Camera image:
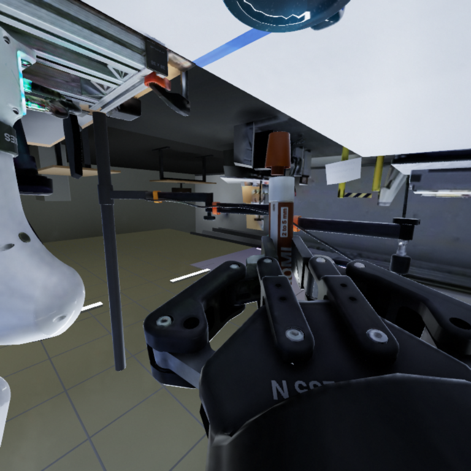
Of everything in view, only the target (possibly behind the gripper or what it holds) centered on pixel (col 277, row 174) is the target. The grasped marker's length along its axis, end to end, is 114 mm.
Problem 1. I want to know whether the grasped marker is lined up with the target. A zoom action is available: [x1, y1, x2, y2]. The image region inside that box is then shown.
[230, 140, 330, 240]
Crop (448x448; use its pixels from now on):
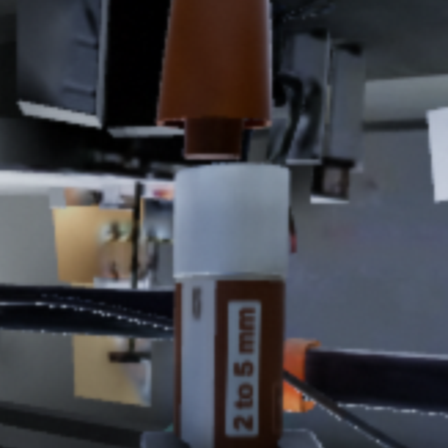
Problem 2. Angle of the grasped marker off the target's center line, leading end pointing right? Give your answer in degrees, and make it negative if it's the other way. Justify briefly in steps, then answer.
Leading end at (231, 171)
30 mm back along its center line: (228, 361)
If it were straight, that would be at (221, 360)
The difference has a component of 6.6 px right
At about 6.27 px/mm, that's 6.6 / 6.27 = 1.1 mm
Its back end leans asin(1.1 / 30) = 2° that way, so its leading end points left
So: -2
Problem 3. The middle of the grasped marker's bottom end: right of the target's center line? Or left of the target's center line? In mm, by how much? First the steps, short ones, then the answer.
Leading end at (231, 171), target at (212, 157)
Gap along the axis ≈ 2.7 mm
Pushed straight on, it lands at (232, 154)
Its miss has a component of 20.2 px right
Scale that way ≈ 6.33 px/mm
Offset = 20.2 / 6.33 = 3.2 mm
So: right, 3.2 mm
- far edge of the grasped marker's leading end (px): (230, 180)
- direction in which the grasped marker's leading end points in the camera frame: [0.00, -1.00, -0.09]
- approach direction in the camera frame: [0.02, -0.98, -0.18]
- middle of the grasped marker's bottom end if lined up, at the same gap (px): (211, 173)
